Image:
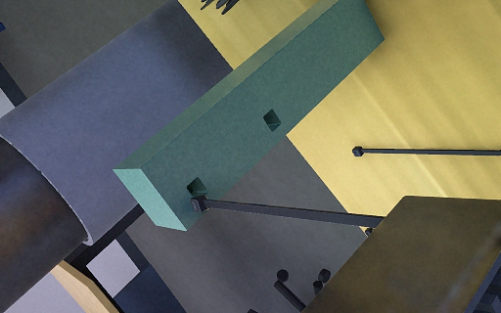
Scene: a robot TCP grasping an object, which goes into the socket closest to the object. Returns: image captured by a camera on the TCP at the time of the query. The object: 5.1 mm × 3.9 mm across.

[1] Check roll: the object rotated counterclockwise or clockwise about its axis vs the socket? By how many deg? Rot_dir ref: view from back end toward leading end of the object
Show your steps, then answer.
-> Across its leading end, its midline runs from [193, 196] to [198, 209]
Matched to the socket, that would run from [191, 197] to [200, 208]
So it's rolled about 17° clockwise
=> clockwise, 17°
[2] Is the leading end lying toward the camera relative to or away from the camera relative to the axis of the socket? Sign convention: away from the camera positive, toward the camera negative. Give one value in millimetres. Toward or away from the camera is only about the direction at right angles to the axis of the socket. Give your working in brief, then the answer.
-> Leading end at [196, 203], socket at [197, 189]
Gap along the axis ≈ 0.5 mm
Pushed straight in, it lands at [195, 203]
Its miss has a component of 1.1 px toward the camera
Scale that way ≈ 2.58 px/mm
Offset = 1.1 / 2.58 = 0.4 mm
=> -0.4
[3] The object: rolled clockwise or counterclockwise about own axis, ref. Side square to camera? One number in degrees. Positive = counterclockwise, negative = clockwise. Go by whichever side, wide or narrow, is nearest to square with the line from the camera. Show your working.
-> Across its leading end, its midline runs from [193, 196] to [198, 209]
Square to the camera, that would run from [196, 195] to [195, 210]
So it's rolled about 29° counterclockwise
=> 29
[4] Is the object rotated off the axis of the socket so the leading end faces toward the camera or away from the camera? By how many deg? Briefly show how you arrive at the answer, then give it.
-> Leading end at [196, 203]
50 mm back along its center line: [286, 213]
If it were straight, that would be at [283, 211]
The difference has a component of 2.2 px away from the camera
At about 2.99 px/mm, that's 2.2 / 2.99 = 0.7 mm
Its back end leans asin(0.7 / 50) = 1° that way, so its leading end points toward the camera
=> toward, 1°
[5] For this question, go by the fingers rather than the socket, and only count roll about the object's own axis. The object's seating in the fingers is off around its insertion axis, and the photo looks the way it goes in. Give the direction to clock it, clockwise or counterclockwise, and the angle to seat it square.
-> counterclockwise, 17°
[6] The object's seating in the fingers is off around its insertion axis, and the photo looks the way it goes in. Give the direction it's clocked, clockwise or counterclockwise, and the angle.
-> clockwise, 17°
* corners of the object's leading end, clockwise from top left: [188, 198], [198, 194], [203, 207], [193, 212]
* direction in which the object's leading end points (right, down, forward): [-0.56, 0.02, 0.83]
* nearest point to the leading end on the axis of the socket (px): [198, 189]
